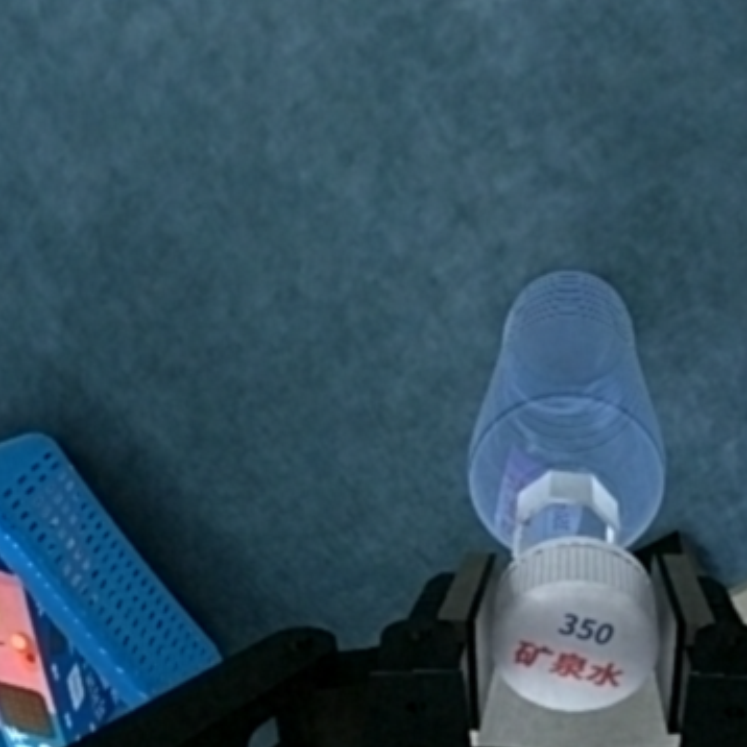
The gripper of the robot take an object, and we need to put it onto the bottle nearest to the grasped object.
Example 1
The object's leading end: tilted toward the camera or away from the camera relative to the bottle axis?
Away

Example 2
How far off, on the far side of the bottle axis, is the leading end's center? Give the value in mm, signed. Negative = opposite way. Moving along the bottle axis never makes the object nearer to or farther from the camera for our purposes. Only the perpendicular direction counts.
-5.2
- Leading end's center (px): [575, 602]
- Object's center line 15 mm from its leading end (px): [575, 648]
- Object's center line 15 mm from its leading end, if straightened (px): [575, 650]
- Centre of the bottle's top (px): [565, 543]
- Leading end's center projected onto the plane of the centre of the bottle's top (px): [575, 525]
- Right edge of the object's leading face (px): [653, 602]
